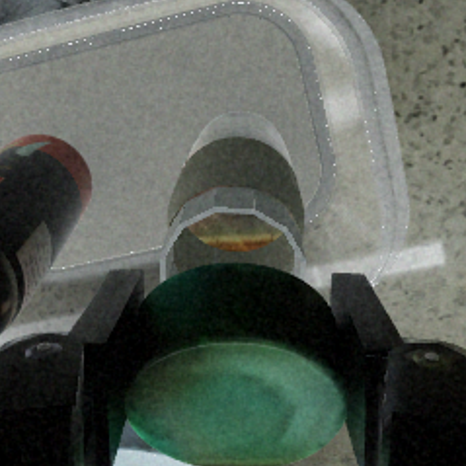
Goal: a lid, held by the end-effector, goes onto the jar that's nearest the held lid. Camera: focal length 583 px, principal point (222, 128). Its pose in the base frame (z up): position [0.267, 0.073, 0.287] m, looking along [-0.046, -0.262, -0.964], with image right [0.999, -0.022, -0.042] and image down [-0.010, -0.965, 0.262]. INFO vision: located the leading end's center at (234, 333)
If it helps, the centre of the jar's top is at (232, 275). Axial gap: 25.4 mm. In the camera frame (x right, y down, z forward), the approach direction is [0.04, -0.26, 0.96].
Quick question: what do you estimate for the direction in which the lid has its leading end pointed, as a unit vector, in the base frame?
[-0.01, 0.28, -0.96]

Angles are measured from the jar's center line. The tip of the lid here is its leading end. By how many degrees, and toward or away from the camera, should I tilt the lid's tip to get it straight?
16 degrees, away from the camera.

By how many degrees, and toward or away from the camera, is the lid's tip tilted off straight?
16 degrees, toward the camera.

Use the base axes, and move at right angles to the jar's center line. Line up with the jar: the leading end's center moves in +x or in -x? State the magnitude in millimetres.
-x, 1.2 mm

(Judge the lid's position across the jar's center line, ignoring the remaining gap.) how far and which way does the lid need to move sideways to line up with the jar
1.1 mm left

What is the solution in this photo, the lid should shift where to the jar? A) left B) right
A

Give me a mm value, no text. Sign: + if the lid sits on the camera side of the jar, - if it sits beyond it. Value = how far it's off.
1.0

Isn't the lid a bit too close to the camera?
Yes

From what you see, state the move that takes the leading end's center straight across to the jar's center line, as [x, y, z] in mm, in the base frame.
[-1.2, -0.9, 0.0]
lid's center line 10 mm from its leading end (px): (233, 376)
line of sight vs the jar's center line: 29°
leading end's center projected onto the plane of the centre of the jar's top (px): (236, 271)
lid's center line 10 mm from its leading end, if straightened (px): (233, 365)
